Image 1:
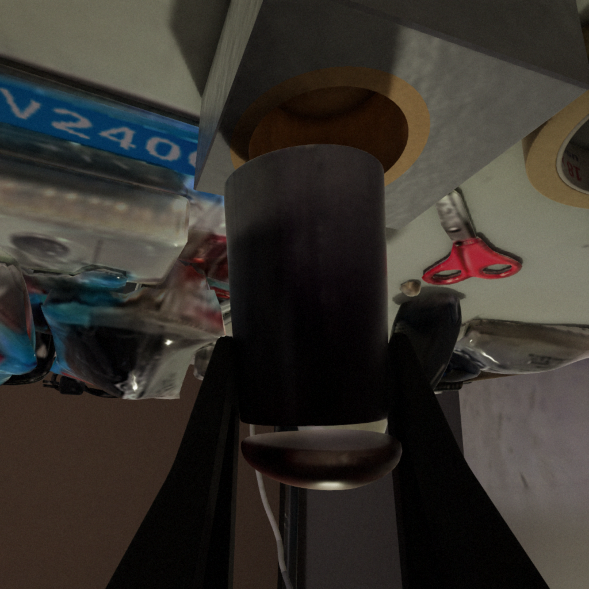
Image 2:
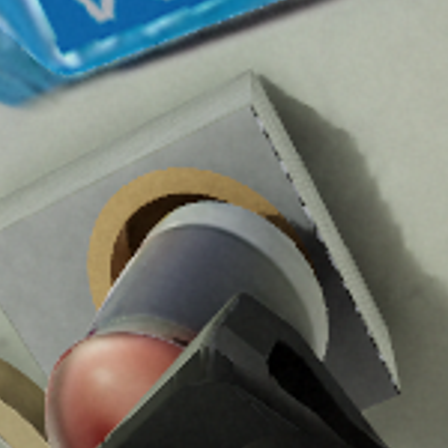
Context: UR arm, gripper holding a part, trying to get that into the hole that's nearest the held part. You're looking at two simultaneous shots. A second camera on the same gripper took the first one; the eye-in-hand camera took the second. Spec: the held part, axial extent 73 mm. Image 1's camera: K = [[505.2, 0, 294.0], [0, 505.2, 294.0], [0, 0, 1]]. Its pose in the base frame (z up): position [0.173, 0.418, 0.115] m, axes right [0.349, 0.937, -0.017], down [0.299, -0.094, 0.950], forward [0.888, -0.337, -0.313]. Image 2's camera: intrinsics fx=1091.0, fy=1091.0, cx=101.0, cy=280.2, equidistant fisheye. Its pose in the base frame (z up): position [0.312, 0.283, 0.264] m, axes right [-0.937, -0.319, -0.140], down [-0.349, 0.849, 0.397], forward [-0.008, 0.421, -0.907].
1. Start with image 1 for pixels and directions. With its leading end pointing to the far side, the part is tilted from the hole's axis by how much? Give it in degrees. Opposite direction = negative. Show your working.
If it were straight, the part would be seen about 60° from end-on
It's seen about 69° from end-on
Its tail end leans 69 - 60 = 9° to the far side, so its leading end points to the near side
So: -9

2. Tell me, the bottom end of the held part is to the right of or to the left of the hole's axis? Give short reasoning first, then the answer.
Leading end at (301, 186), hole at (325, 151)
Gap along the axis ≈ 12.9 mm
Pushed straight in, it lands at (302, 144)
Its miss has a component of 23.5 px left
Scale that way ≈ 3.7 px/mm
Offset = 23.5 / 3.7 = 6.4 mm
So: Left

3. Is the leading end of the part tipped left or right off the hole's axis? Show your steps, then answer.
Leading end at (301, 186)
50 mm back along its center line: (310, 382)
If it were straight, that would be at (298, 380)
The difference has a component of 11.1 px right
At about 4.24 px/mm, that's 11.1 / 4.24 = 2.6 mm
Its tail end leans asin(2.6 / 50) = 3° that way, so its leading end points left
So: Left

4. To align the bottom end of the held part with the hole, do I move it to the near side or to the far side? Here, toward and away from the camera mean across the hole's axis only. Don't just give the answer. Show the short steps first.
Image 1: leading end at (301, 186), hole at (325, 151)
Image 2: leading end at (232, 306), hole at (205, 294)
Let g be the gap along the axis, d the offset away from image 1's camera, and s the offset to the right in image 1
s ≈ -6.3 mm
In image 1 it looks 8.8 mm out along the axis: 0.83 g + 0.56 d + 0.01 s = 8.8
In image 2 it looks 6.1 mm across the axis (right is positive): -0.84 d - 0.54 s = 6.1
Solving: g = 12.8 mm, d = -3.2 mm
So: Far side
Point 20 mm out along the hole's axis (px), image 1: (325, 217)
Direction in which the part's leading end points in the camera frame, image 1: [-0.04, -0.99, 0.16]
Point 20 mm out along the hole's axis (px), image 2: (200, 332)
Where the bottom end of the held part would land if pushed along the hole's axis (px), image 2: (234, 283)

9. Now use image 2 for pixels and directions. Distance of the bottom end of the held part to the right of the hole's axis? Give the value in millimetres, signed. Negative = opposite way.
6.2

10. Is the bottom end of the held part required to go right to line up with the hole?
No

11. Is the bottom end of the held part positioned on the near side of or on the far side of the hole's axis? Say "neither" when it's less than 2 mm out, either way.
Near side

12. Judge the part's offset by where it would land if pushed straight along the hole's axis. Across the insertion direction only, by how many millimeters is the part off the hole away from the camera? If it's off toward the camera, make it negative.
-3.4 mm
